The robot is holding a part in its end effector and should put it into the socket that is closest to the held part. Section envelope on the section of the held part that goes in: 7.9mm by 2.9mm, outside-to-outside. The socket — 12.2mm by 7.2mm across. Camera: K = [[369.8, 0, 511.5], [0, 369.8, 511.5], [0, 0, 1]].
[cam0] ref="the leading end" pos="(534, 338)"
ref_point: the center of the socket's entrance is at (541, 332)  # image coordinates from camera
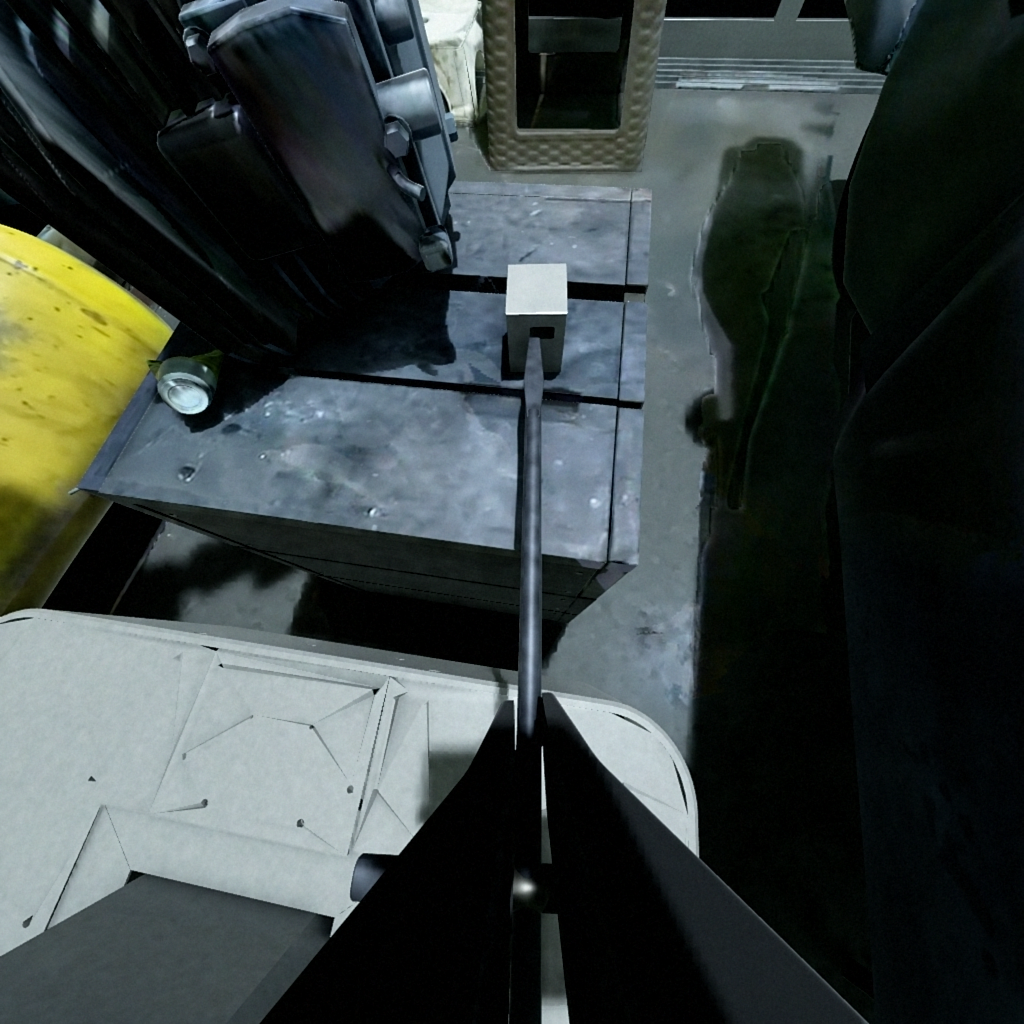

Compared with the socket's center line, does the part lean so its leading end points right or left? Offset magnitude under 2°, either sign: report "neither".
neither

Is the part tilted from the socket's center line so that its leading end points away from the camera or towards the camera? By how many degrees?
7° away

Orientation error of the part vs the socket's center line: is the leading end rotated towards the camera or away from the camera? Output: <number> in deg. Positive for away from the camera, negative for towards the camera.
+7
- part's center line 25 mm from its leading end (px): (533, 374)
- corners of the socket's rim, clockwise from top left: (529, 327), (554, 326), (554, 338), (529, 339)
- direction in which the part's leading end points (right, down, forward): [0.04, -0.88, 0.46]
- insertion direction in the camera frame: [0.04, -0.93, 0.36]
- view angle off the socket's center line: 43°
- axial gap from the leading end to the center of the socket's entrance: 3 mm
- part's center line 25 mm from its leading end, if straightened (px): (533, 379)
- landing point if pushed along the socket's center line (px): (534, 333)
